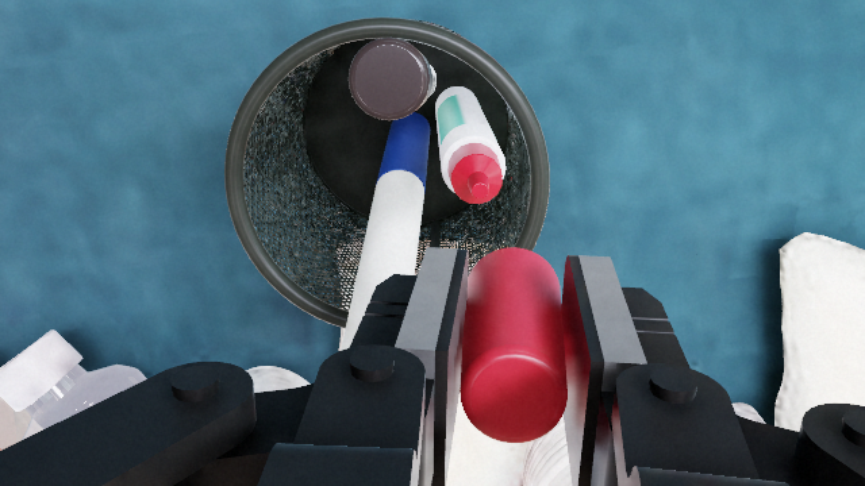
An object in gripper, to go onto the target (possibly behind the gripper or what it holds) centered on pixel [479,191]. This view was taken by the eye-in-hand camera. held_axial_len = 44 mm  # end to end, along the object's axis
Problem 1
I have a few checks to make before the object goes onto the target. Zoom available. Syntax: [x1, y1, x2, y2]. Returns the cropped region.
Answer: [360, 120, 640, 400]
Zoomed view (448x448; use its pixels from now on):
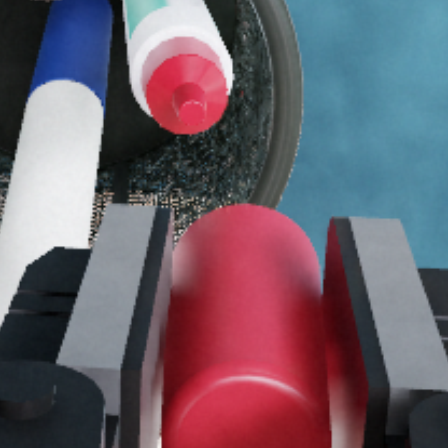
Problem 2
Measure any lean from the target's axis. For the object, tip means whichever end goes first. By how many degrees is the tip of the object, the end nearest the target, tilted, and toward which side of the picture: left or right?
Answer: 3.6° to the right
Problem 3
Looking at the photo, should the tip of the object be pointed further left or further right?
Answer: It should be pointed further left.
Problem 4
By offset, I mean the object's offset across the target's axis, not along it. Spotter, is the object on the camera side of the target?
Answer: No
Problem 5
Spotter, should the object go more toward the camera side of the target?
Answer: Yes
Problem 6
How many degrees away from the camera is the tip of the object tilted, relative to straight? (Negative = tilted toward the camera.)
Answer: 3.8°
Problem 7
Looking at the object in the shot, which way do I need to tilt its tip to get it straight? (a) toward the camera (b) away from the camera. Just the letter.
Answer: a
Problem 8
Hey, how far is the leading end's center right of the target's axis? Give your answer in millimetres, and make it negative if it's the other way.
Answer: 3.1
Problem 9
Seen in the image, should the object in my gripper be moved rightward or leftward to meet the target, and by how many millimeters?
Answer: Leftward, 3.1 mm
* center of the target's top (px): [191, 113]
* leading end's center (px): [244, 276]
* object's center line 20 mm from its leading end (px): [244, 340]
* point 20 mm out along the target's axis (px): [197, 153]
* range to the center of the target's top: 17.4 cm
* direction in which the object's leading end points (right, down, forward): [0.10, -0.26, 0.96]
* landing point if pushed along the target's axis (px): [226, 185]
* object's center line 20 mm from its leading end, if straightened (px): [258, 350]
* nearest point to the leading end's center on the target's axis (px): [202, 189]
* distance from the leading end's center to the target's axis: 11.7 mm
